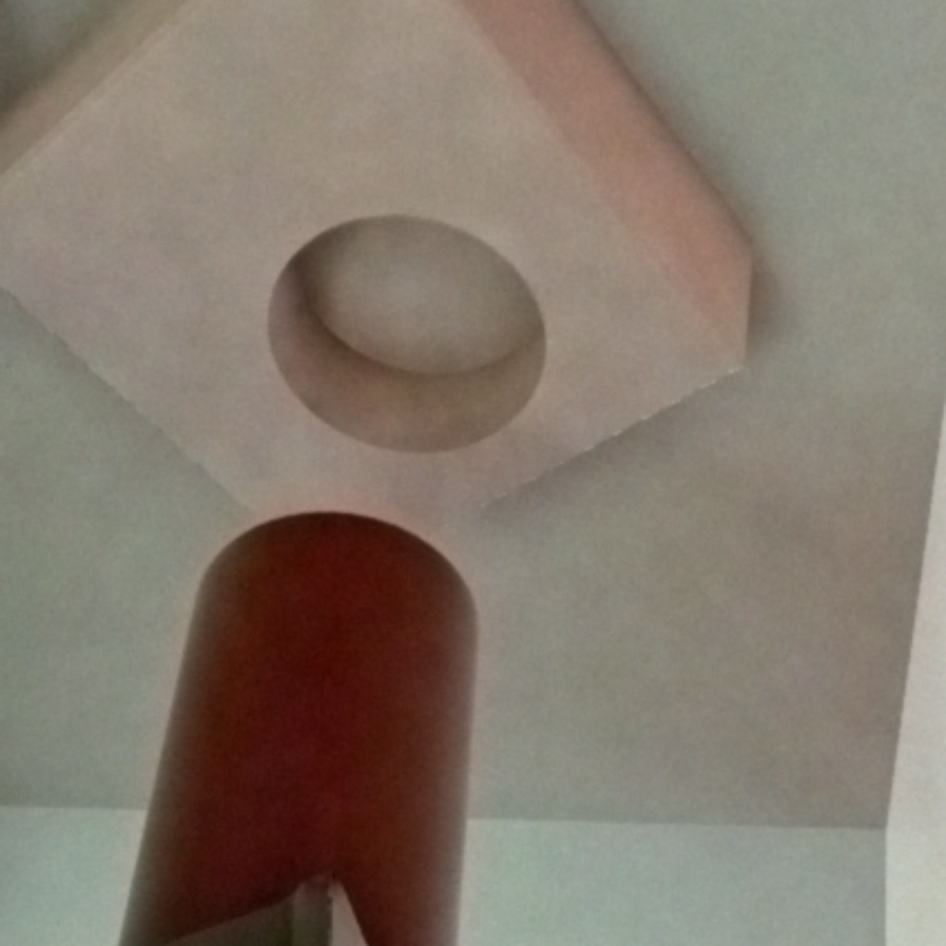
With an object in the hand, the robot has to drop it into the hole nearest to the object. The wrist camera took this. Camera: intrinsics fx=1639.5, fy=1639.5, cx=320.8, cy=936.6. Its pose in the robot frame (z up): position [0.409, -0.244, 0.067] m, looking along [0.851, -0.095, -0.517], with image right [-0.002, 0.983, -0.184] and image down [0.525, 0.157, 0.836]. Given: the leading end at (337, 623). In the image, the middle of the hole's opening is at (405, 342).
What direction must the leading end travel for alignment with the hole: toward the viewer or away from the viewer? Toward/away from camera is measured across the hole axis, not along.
Toward
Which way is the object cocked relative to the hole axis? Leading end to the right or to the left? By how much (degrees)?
Left, 4 degrees
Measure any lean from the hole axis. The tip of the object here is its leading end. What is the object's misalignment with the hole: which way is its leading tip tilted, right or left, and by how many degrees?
Left, 4 degrees
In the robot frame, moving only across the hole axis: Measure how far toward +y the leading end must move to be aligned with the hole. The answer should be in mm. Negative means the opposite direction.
+1
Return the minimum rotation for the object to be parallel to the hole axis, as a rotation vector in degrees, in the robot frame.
[5, 5, 0]
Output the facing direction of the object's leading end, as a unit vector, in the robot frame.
[0.09, -0.08, -0.99]
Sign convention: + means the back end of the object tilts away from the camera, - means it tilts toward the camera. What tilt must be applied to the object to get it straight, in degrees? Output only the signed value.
+6
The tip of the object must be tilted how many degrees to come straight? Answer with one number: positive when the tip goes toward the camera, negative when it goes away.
+6°
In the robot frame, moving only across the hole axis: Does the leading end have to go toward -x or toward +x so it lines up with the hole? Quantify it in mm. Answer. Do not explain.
-x, 7 mm
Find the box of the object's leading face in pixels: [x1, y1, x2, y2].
[195, 507, 480, 723]
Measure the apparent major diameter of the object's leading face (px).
286 px
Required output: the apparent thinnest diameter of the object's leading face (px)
214 px
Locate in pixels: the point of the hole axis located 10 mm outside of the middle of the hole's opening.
(389, 408)
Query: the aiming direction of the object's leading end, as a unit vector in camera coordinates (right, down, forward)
[0.11, -0.80, 0.59]
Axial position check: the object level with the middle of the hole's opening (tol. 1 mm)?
No
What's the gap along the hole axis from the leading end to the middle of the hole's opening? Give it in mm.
32 mm
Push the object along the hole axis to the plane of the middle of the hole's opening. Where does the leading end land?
(392, 396)
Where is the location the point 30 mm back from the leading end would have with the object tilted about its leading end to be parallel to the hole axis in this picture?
(274, 882)
